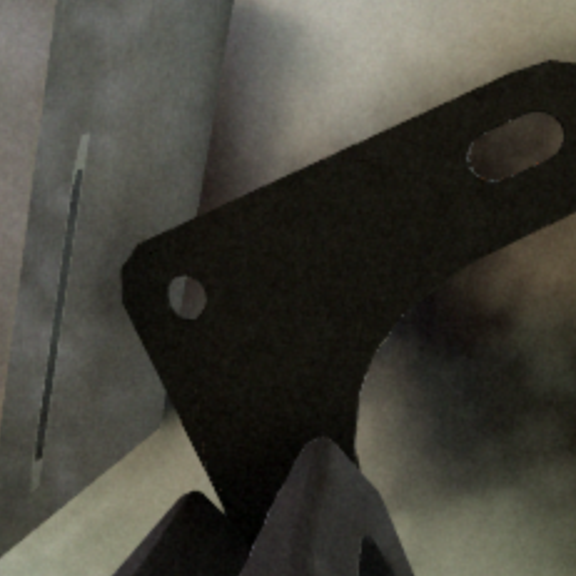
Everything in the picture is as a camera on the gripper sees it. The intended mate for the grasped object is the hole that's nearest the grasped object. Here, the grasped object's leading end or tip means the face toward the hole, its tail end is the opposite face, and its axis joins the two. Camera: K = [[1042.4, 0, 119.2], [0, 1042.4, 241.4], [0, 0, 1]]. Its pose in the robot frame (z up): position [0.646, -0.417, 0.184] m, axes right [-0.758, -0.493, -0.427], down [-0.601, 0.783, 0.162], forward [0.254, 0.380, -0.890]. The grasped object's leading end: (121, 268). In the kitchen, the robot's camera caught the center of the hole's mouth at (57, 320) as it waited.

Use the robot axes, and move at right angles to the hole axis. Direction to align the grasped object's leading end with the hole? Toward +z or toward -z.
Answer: +z

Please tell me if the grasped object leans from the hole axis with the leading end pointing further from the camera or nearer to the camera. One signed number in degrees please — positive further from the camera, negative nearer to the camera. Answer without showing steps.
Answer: 0

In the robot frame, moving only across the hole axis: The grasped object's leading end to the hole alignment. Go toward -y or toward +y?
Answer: +y

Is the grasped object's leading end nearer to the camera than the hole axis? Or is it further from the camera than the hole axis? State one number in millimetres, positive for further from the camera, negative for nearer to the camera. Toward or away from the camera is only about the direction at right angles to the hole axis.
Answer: 6.0

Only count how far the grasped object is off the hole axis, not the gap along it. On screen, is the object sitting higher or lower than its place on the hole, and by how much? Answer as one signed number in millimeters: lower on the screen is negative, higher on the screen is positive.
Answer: +10.2 mm

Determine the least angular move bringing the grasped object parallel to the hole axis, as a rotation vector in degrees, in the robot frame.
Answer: [1, -2, 7]

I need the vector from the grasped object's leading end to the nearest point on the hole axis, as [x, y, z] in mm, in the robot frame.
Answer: [-3.1, 7.0, 9.0]
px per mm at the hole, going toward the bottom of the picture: 6.8
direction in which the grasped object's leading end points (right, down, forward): [-0.85, -0.36, 0.39]

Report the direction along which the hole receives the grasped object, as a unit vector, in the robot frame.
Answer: [0.92, 0.40, 0.00]
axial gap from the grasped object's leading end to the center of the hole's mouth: 5.1 mm
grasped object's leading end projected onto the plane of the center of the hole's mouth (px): (92, 260)

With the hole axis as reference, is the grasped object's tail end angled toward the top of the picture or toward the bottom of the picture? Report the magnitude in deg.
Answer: down, 7°

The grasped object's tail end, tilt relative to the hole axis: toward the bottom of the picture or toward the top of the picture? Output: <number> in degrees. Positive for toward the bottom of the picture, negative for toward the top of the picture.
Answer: 7
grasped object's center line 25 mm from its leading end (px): (269, 333)
